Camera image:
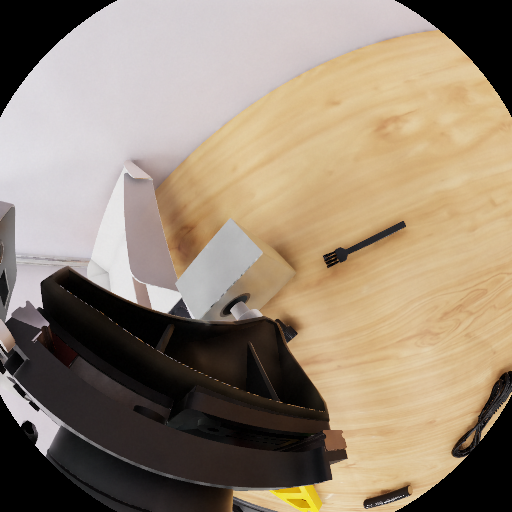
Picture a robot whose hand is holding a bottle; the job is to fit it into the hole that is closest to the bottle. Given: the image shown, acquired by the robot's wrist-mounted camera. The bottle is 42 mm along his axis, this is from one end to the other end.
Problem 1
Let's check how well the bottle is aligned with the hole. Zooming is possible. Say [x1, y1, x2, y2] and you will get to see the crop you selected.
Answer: [190, 230, 290, 330]
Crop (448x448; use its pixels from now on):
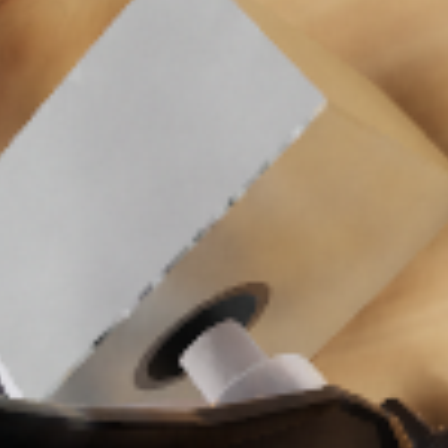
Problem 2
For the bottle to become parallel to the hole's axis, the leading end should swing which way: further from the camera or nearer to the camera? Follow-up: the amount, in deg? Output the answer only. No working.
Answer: nearer, 3 degrees
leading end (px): (210, 344)
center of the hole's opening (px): (203, 338)
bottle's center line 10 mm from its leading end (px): (247, 389)
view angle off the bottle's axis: 68 degrees
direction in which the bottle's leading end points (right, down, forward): [-0.61, -0.62, 0.49]
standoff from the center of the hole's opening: 2.6 mm
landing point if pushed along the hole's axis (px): (201, 332)
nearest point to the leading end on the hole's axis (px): (211, 349)
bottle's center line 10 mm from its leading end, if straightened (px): (246, 391)
